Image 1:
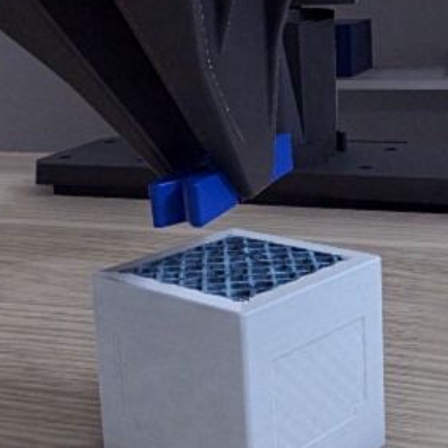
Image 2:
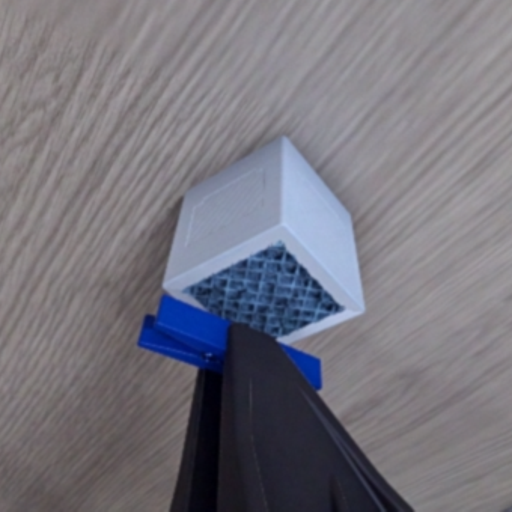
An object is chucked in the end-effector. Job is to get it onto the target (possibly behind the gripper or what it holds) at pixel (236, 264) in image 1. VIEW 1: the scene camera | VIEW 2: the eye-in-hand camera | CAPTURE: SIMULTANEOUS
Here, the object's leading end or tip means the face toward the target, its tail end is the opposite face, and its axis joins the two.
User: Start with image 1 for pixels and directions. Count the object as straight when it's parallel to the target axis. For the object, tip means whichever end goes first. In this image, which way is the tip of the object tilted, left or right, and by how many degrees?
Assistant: Right, 3 degrees

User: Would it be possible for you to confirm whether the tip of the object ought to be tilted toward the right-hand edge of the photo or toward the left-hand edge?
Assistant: It ought to be tilted toward the left-hand edge.

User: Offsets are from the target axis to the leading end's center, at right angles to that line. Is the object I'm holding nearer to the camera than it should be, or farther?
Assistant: It's farther than it should be.

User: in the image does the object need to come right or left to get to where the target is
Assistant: right

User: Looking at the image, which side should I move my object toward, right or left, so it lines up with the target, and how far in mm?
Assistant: Right, 0.7 mm

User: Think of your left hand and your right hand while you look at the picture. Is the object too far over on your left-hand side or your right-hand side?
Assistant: It's too far over on the left-hand side.
